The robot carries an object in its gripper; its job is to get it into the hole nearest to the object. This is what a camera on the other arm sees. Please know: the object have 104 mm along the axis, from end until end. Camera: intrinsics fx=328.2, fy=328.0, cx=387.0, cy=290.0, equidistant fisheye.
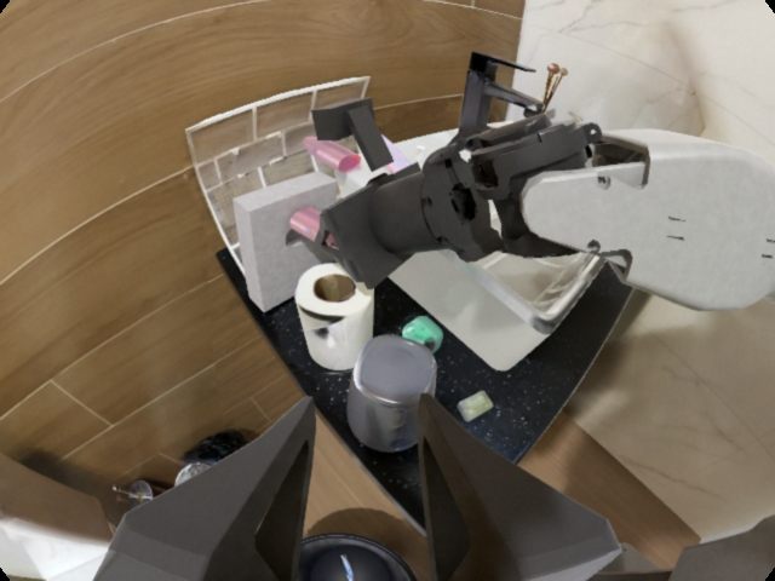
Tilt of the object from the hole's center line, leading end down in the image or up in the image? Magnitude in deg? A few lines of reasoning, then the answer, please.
Leading end at (302, 218)
30 mm back along its center line: (320, 229)
If it were straight, that would be at (318, 229)
The difference has a component of 1.6 px up in the image
At about 0.96 px/mm, that's 1.6 / 0.96 = 1.7 mm
Its back end leans asin(1.7 / 30) = 3° that way, so its leading end points down in the image
So: Down, 3 deg

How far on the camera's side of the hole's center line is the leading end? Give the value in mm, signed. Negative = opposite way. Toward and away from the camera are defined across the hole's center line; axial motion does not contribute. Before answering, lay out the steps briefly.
Leading end at (302, 218), hole at (299, 234)
Gap along the axis ≈ 3.6 mm
Pushed straight in, it lands at (300, 217)
Its miss has a component of 9.9 px toward the camera
Scale that way ≈ 0.61 px/mm
Offset = 9.9 / 0.61 = 16.2 mm
So: 16.2

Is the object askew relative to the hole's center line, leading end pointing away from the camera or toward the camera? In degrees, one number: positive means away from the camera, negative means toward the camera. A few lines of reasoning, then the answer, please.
If it were straight, the object would be seen about 45° from end-on
It's seen about 50° from end-on
Its back end leans 50 - 45 = 5° away from the camera, so its leading end points toward the camera
So: -5

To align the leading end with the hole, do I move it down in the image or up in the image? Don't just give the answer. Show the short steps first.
Leading end at (302, 218), hole at (299, 234)
Gap along the axis ≈ 3.6 mm
Pushed straight in, it lands at (300, 217)
Its miss has a component of 14.8 px up in the image
Scale that way ≈ 0.9 px/mm
Offset = 14.8 / 0.9 = 16.4 mm
So: Down

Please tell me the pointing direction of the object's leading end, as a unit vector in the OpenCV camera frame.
[-0.79, -0.49, 0.36]
